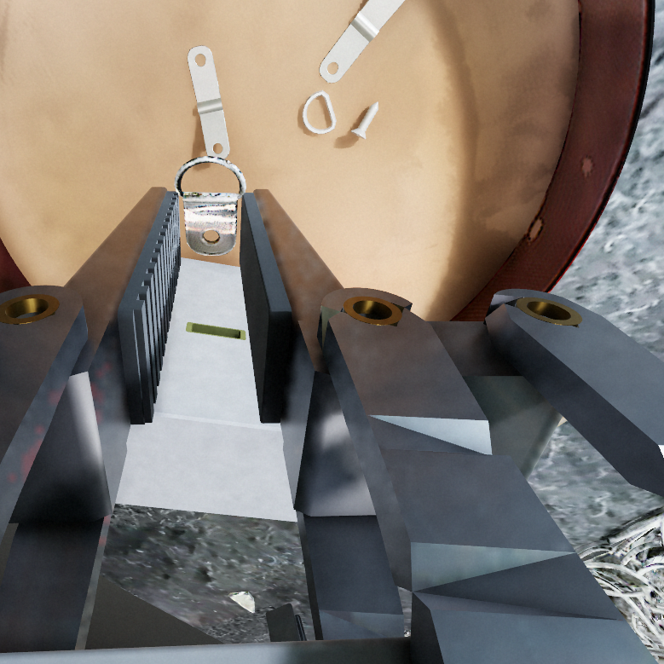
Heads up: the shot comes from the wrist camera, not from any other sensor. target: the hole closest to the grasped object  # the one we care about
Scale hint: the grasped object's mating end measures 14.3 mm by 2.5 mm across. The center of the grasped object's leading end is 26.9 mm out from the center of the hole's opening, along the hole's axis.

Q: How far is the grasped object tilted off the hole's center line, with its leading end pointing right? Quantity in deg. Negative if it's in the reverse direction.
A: 8
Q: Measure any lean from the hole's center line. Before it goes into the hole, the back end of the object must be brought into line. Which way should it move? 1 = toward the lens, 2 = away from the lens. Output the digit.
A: 2
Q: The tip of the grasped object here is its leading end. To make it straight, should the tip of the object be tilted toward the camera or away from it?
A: The tip should be tilted 14° toward the camera.
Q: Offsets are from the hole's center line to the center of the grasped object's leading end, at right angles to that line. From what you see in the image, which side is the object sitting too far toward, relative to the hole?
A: The left
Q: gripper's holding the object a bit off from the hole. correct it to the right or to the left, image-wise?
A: to the right
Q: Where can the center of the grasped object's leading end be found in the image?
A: [211, 254]
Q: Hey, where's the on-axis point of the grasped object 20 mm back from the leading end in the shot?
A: [210, 194]
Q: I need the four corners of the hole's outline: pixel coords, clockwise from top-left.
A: [192, 323], [240, 330], [240, 338], [191, 331]
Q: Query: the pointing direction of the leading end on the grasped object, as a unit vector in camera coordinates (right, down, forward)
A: [-0.03, 0.71, 0.70]
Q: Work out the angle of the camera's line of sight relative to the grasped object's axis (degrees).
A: 51
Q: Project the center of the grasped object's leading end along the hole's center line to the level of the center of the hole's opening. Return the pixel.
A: [199, 327]
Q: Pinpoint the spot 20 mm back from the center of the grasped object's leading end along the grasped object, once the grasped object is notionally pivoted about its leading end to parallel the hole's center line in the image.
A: [222, 188]
